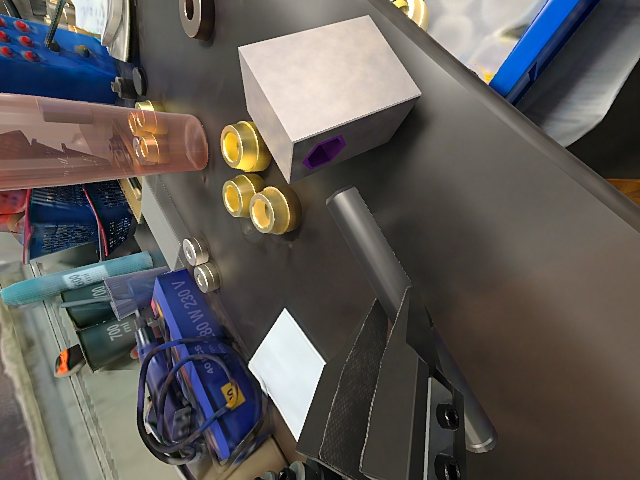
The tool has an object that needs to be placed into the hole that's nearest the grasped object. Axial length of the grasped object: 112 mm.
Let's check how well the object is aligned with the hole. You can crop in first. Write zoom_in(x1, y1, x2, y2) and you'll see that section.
zoom_in(220, 110, 460, 350)
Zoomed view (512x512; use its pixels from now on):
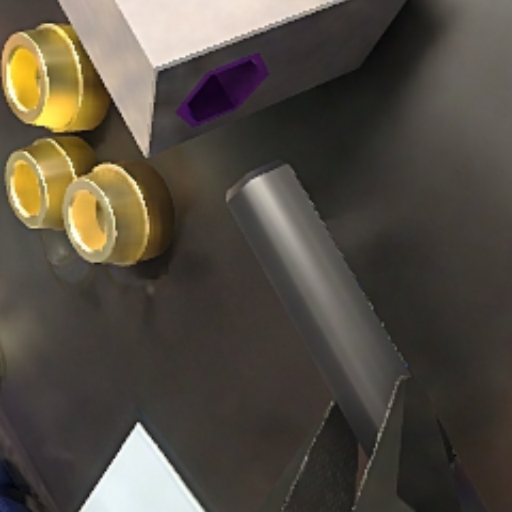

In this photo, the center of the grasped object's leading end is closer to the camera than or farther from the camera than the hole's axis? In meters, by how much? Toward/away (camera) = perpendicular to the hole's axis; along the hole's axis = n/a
0.000 m

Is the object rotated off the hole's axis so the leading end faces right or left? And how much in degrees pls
right, 1°

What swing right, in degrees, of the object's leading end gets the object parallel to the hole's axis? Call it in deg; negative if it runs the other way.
-1

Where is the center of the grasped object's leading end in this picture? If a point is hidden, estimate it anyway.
(256, 178)

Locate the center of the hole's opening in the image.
(223, 92)

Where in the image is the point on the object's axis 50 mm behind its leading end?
(377, 392)

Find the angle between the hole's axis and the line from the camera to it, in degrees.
66°

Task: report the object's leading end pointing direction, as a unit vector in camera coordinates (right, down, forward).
[-0.47, -0.87, 0.14]

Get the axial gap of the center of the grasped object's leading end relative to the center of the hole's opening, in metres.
0.020 m

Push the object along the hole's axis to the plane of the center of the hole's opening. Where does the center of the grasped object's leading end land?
(210, 101)

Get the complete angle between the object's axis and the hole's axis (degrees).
1°
